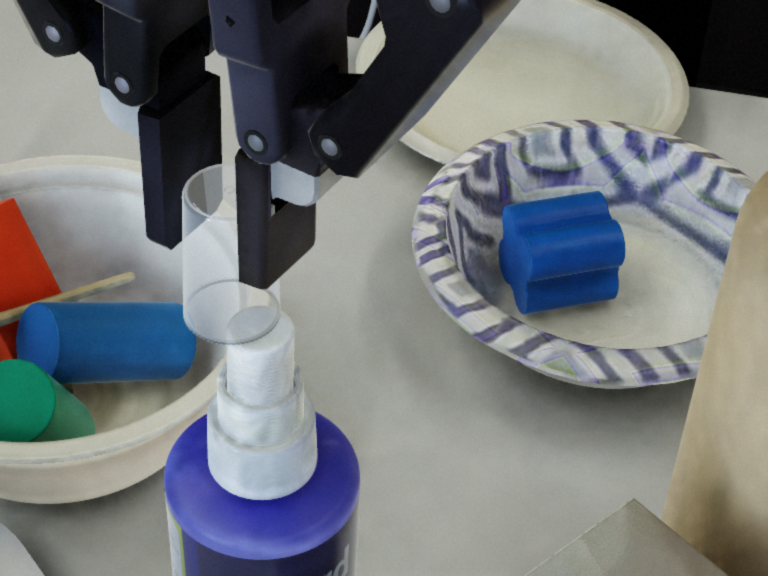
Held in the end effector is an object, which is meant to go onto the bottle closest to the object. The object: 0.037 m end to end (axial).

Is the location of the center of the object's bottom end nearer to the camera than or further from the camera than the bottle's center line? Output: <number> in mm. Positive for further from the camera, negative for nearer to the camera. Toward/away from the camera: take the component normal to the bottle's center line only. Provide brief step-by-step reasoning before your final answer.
Bottom at (231, 311), bottle at (260, 327)
Gap along the axis ≈ 0.9 mm
Pushed straight on, it lands at (232, 314)
Its miss has a component of 13.9 px further from the camera
Scale that way ≈ 2.97 px/mm
Offset = 13.9 / 2.97 = 4.7 mm
Answer: 4.7
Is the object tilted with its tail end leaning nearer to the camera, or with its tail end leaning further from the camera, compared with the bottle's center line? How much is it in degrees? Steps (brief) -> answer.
If it were straight, the object would be seen about 46° from end-on
It's seen about 47° from end-on
Its tail end leans 47 - 46 = 1° further from the camera, so its bottom points nearer to the camera
Answer: Further, 1°
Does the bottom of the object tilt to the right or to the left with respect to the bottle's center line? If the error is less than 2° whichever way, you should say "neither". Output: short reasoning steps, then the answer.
Bottom at (231, 311)
30 mm back along its center line: (229, 213)
If it were straight, that would be at (228, 216)
The difference has a component of 1.2 px to the right
At about 4.46 px/mm, that's 1.2 / 4.46 = 0.3 mm
Its tail end leans asin(0.3 / 30) = 1° that way, so its bottom points to the left
Answer: neither
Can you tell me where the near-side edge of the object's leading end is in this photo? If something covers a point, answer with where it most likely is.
(232, 345)
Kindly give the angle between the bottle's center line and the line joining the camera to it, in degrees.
45°
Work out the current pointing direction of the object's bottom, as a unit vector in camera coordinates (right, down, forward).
[-0.05, 0.74, 0.67]
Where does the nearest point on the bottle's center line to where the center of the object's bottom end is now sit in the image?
(260, 324)
